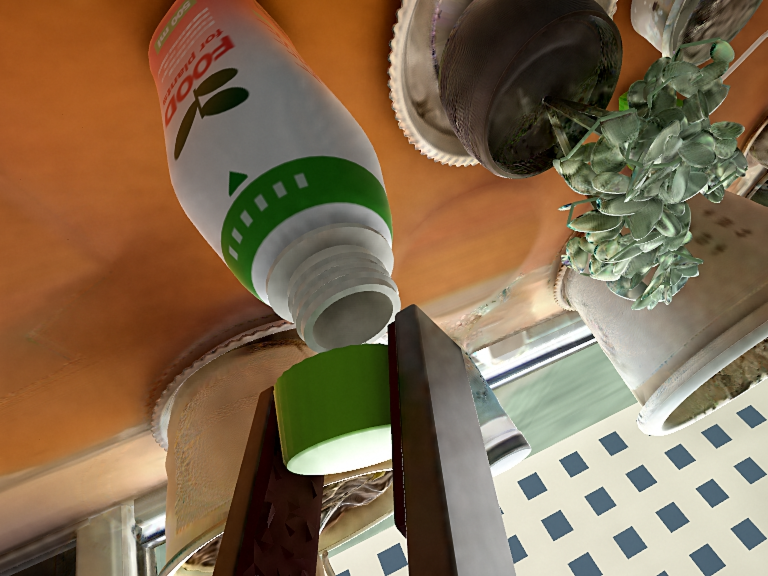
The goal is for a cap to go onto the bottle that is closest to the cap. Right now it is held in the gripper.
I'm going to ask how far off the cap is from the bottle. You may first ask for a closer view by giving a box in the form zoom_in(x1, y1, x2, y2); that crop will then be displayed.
zoom_in(200, 240, 490, 530)
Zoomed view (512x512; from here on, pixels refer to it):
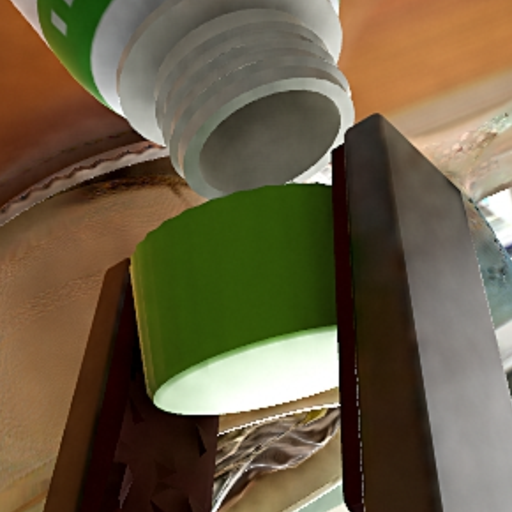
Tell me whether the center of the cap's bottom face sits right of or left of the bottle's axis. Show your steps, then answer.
Leading end at [257, 244], bottle at [271, 144]
Gap along the axis ≈ 11.9 mm
Pushed straight on, it lands at [226, 172]
Its miss has a component of 52.6 px left
Scale that way ≈ 7.42 px/mm
Offset = 52.6 / 7.42 = 7.1 mm
=> Left
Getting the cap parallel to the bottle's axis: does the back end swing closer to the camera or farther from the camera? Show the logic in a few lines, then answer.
If it were straight, the cap would be seen about 61° from end-on
It's seen about 68° from end-on
Its back end leans 68 - 61 = 7° farther from the camera, so its leading end points closer to the camera
=> Closer
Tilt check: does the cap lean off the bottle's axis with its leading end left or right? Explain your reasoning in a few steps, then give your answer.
Leading end at [257, 244]
10 mm back along its center line: [273, 321]
If it were straight, that would be at [286, 312]
The difference has a component of 15.8 px left
At about 8.55 px/mm, that's 15.8 / 8.55 = 1.8 mm
Its back end leans asin(1.8 / 10) = 10° that way, so its leading end points right
=> Right
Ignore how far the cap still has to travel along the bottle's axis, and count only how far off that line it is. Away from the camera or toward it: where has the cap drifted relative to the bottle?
Away from it
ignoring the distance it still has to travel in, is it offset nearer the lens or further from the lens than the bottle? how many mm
further from the lens, 1.6 mm
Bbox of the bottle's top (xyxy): [183, 78, 354, 203]
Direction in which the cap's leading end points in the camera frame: [-0.24, -0.81, 0.54]
